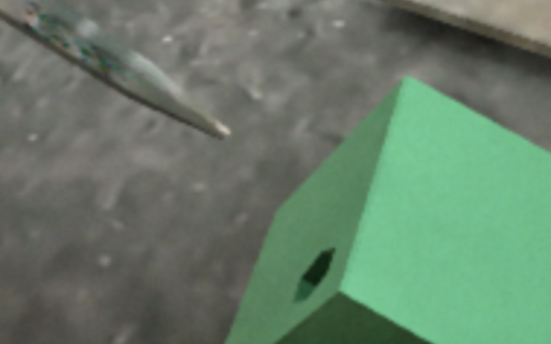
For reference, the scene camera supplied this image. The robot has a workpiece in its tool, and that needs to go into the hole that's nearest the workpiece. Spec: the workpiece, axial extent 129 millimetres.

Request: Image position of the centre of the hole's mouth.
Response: (313, 275)
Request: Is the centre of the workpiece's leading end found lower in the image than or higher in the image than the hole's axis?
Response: higher
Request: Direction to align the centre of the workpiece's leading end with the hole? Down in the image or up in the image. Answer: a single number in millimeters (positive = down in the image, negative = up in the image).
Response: 9
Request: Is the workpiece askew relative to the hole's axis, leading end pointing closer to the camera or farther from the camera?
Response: closer
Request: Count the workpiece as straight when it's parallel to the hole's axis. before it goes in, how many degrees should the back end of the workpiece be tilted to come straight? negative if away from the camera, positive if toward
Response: +5°
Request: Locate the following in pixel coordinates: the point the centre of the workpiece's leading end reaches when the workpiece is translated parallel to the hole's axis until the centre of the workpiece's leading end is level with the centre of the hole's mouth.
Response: (350, 205)
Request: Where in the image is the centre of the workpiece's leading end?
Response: (226, 136)
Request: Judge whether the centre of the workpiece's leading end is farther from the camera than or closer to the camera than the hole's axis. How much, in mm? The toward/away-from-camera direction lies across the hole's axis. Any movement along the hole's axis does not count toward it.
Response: farther, 3 mm
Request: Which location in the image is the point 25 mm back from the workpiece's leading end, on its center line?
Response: (48, 21)
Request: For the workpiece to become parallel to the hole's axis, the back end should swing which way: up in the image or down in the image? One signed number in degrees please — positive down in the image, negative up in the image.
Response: 4
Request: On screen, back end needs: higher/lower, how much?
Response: Lower, 4°
